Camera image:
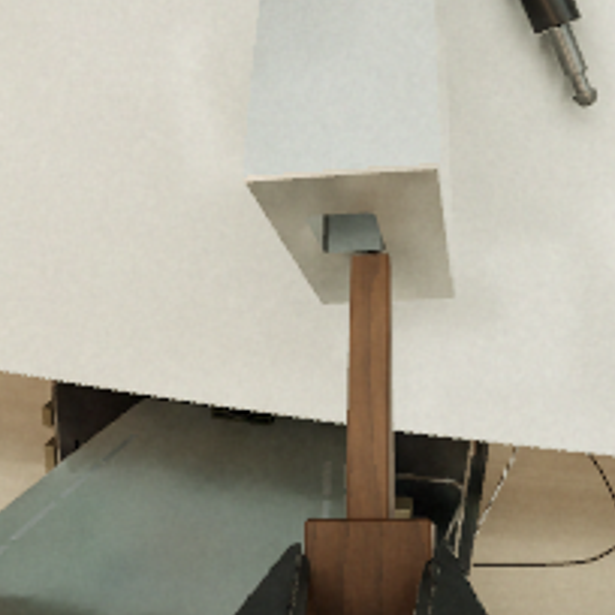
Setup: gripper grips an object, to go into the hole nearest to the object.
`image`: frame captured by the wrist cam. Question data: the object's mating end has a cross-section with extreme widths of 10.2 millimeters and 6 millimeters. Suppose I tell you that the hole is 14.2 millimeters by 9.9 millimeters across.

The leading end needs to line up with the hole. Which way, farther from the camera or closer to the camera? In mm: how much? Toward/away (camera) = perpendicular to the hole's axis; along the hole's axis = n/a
Closer, 7.9 mm

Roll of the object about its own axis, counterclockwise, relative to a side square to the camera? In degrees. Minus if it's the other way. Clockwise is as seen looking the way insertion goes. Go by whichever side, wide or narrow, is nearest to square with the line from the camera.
+6
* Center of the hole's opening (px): [347, 233]
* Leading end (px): [371, 259]
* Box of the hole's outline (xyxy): [304, 211, 386, 253]
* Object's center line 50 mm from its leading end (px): [372, 587]
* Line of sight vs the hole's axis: 67°
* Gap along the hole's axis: 0.9 mm
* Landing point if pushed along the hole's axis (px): [371, 253]
